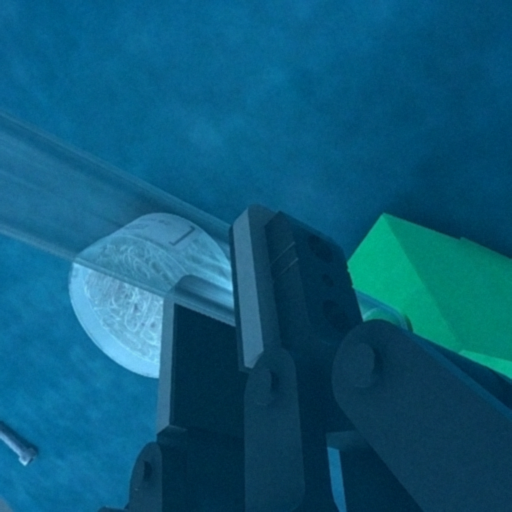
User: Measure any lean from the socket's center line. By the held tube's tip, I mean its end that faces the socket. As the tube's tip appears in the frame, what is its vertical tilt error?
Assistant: Tip tilted down

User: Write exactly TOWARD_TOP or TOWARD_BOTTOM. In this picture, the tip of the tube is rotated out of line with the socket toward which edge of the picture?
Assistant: TOWARD_BOTTOM

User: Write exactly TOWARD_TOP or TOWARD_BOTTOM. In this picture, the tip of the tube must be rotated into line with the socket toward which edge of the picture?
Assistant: TOWARD_TOP

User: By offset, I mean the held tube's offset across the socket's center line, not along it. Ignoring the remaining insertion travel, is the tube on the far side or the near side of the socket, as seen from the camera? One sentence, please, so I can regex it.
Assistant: It is on the far side.

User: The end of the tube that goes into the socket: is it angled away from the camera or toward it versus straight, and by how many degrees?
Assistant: Away from the camera, 7°

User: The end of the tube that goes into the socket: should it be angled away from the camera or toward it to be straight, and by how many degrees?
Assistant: Toward the camera, 7°

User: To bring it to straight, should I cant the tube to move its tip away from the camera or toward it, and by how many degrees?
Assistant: Tip toward the camera, 7°
